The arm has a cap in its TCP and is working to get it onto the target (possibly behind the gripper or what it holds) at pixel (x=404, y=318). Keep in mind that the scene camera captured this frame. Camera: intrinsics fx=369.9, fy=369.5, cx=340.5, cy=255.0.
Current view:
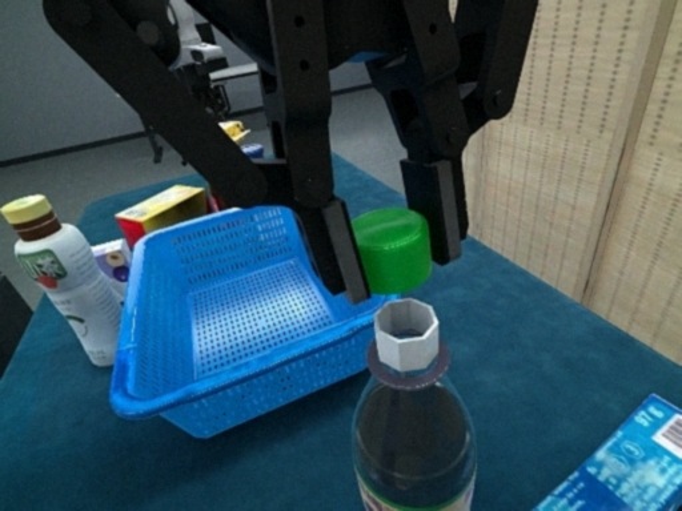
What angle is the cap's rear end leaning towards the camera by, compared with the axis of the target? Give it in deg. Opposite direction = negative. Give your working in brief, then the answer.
If it were straight, the cap would be seen about 55° from end-on
It's seen about 54° from end-on
Its rear end leans 55 - 54 = 1° nearer to the camera, so its lower end points further from the camera
So: 1
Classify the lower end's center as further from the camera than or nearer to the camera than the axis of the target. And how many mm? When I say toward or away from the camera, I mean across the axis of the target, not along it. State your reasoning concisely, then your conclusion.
Lower end at (390, 268), target at (404, 318)
Gap along the axis ≈ 17.5 mm
Pushed straight on, it lands at (393, 303)
Its miss has a component of 15.5 px further from the camera
Scale that way ≈ 1.7 px/mm
Offset = 15.5 / 1.7 = 9.1 mm
So: 9.1 mm further
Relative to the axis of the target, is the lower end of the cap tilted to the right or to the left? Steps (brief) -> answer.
Lower end at (390, 268)
10 mm back along its center line: (387, 247)
If it were straight, that would be at (389, 247)
The difference has a component of 1.8 px to the left
At about 2.73 px/mm, that's 1.8 / 2.73 = 0.7 mm
Its rear end leans asin(0.7 / 10) = 4° that way, so its lower end points to the right
So: right
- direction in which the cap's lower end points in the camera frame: [0.20, 0.82, 0.53]
